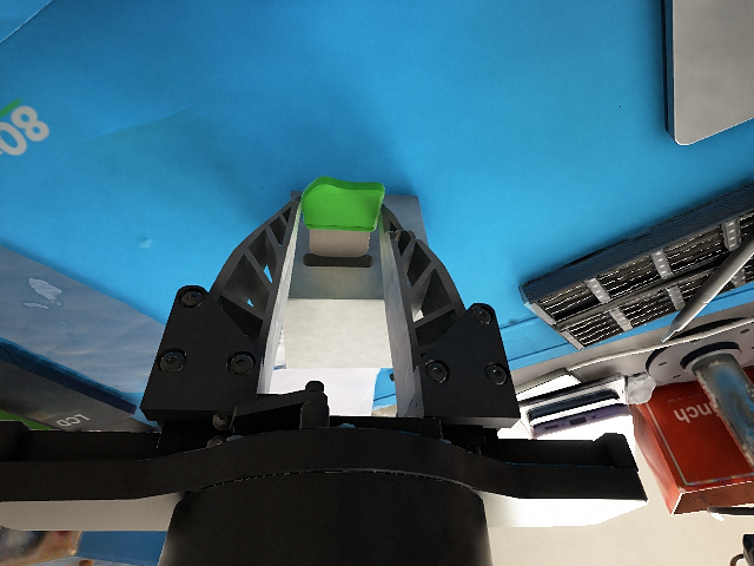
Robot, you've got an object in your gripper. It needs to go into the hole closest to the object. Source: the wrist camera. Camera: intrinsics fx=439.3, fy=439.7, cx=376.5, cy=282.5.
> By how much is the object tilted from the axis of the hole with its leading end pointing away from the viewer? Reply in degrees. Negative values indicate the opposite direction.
13

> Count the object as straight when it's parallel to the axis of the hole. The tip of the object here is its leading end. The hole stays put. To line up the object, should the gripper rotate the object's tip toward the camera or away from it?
Rotate the tip 13° toward the camera.

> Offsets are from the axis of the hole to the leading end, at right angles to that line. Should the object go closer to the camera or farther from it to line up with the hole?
Closer

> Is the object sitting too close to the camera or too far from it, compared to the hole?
Too far
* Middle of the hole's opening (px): (338, 260)
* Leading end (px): (338, 256)
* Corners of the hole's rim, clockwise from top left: (302, 253), (373, 254), (374, 267), (302, 266)
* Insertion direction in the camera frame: [-0.11, 0.66, 0.74]
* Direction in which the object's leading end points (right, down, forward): [-0.11, 0.49, 0.87]
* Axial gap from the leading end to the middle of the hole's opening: 0.0005 m
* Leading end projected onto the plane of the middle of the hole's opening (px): (338, 257)
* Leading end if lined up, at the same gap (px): (338, 259)
